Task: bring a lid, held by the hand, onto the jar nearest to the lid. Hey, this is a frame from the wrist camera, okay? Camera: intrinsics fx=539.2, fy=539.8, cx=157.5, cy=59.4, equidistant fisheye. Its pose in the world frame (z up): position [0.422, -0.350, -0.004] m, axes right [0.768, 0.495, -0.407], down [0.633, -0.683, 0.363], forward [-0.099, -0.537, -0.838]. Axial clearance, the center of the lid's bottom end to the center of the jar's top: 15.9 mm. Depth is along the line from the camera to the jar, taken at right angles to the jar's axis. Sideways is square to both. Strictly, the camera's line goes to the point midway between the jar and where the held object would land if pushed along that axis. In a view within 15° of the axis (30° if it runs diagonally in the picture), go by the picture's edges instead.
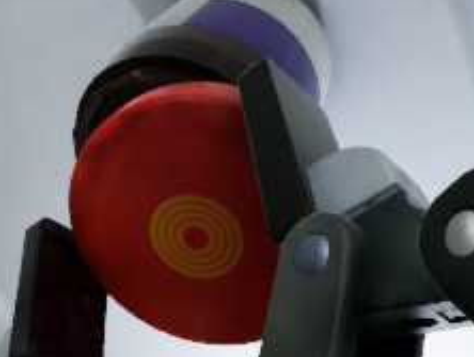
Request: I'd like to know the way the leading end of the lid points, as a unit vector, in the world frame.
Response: [0.05, -0.17, -0.98]
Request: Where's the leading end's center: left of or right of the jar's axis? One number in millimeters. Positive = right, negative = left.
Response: 15.5
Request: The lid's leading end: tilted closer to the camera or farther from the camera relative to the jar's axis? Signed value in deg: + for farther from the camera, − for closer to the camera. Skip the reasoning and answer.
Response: 10
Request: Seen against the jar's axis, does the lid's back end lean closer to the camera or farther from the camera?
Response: closer
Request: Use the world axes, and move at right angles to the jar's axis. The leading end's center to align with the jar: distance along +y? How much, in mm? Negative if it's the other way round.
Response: -14.2
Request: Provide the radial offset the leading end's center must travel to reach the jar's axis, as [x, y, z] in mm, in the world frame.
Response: [-13.6, -14.2, 0.0]
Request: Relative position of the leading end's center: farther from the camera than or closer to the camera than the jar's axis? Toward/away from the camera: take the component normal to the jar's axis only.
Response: closer
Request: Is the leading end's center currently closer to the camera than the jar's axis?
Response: yes
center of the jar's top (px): (161, 175)
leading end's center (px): (209, 214)
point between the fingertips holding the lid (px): (161, 158)
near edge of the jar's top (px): (207, 97)
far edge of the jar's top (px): (125, 234)
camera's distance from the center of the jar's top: 14.7 cm
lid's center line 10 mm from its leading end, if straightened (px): (194, 241)
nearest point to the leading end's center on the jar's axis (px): (135, 208)
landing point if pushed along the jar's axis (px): (230, 177)
